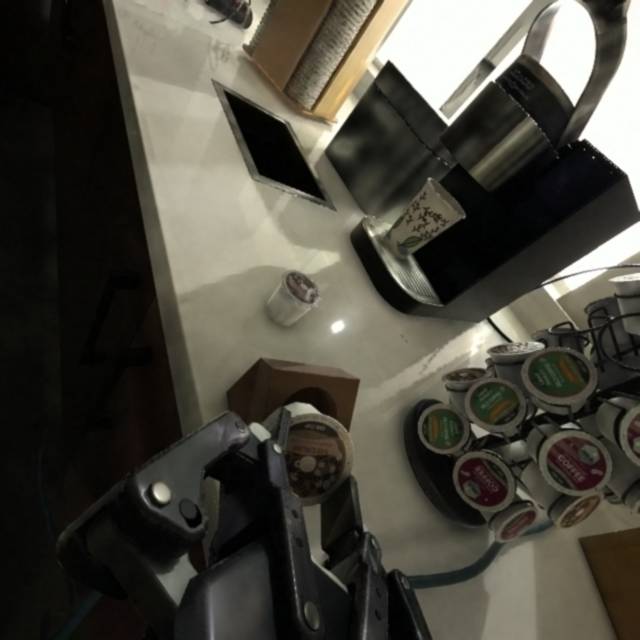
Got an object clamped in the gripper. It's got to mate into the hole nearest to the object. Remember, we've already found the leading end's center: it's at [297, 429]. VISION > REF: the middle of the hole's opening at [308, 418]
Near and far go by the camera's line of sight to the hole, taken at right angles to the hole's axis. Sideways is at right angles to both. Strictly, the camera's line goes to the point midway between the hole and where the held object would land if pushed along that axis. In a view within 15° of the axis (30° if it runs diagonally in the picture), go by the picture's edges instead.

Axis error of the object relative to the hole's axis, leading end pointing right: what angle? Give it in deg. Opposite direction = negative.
+7

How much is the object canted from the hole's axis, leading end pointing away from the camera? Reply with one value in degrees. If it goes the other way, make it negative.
+11

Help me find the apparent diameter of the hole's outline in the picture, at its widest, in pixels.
66

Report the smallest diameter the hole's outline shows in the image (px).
55

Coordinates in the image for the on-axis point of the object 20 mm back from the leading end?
[301, 441]

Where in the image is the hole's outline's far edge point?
[326, 438]

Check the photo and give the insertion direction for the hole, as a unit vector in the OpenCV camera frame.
[-0.40, -0.11, 0.91]

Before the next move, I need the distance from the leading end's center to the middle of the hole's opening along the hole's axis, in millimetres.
4.6

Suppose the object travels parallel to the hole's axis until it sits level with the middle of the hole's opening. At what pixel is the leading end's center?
[294, 426]

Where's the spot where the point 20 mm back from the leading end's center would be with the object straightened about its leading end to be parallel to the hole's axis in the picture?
[308, 442]

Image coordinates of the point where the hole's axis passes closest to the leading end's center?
[311, 420]
